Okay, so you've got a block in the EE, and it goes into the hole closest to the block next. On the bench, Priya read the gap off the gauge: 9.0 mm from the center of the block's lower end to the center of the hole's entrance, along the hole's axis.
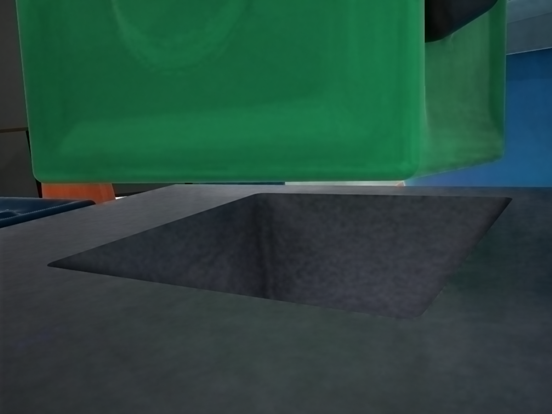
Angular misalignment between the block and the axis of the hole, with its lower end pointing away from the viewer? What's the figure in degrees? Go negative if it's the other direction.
-5.5

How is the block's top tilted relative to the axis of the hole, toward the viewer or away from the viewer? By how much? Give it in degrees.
away, 5.5°

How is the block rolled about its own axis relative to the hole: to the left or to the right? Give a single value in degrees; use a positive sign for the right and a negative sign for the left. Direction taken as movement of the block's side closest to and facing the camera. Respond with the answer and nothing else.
1.2

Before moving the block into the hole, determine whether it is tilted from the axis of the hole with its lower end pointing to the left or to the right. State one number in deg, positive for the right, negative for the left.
-2.8

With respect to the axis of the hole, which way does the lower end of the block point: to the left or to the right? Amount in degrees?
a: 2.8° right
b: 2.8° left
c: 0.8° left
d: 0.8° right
b

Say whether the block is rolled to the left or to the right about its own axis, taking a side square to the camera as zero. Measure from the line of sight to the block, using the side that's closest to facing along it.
left

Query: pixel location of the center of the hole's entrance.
(301, 227)

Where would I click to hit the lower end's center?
(295, 172)

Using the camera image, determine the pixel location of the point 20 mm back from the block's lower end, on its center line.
(290, 40)

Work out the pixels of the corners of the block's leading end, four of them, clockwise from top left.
(28, 185), (251, 168), (506, 161), (413, 182)

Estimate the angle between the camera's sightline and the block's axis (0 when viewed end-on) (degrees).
88.0°

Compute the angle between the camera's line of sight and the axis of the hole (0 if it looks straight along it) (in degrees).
76.2°

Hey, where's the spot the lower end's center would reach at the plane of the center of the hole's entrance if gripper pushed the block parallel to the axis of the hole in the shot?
(300, 227)
